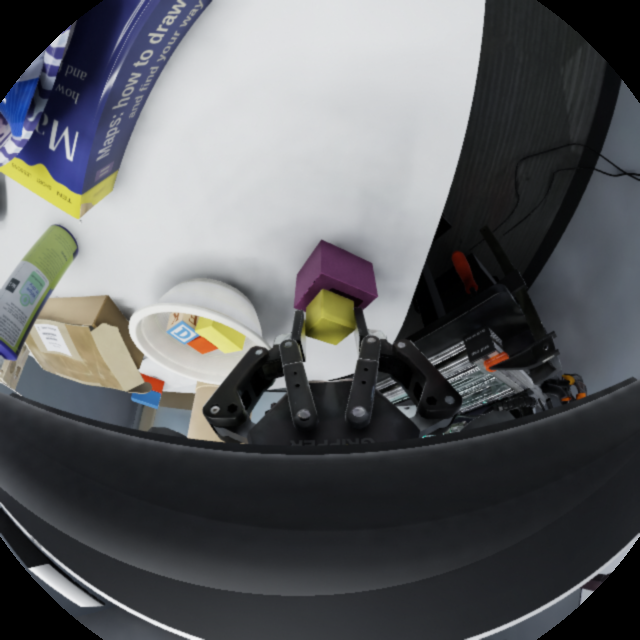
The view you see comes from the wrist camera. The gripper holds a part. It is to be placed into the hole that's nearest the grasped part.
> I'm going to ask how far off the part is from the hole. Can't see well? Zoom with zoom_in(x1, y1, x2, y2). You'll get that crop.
zoom_in(290, 230, 410, 350)
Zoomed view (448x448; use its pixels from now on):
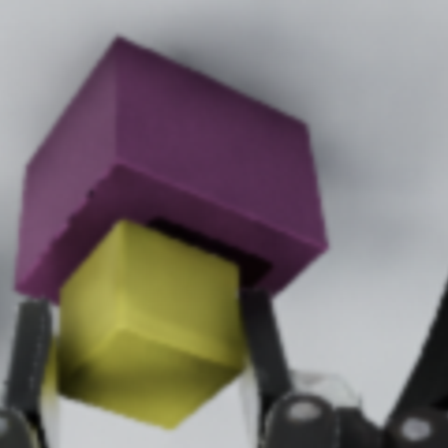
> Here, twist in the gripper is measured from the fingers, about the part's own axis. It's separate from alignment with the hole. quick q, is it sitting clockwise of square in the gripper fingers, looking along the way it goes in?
yes
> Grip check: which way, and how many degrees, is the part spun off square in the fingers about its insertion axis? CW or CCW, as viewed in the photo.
CW 34°
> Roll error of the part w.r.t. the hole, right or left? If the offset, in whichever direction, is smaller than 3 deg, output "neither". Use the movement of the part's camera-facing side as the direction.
neither
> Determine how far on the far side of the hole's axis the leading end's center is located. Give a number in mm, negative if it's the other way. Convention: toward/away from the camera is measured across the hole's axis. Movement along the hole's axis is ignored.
-3
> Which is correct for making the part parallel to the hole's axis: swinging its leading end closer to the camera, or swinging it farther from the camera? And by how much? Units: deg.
0 deg
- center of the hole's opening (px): (181,278)
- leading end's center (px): (148,275)
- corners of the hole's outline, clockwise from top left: (155,215), (277,264), (202,333), (87,293)
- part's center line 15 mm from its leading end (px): (148,332)
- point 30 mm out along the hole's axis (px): (185,395)
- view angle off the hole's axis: 51 deg
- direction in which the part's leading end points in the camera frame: [0.02, -0.81, 0.58]
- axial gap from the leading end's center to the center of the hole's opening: 1 mm
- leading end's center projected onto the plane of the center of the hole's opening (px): (148,270)
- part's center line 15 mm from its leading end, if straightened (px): (148,332)
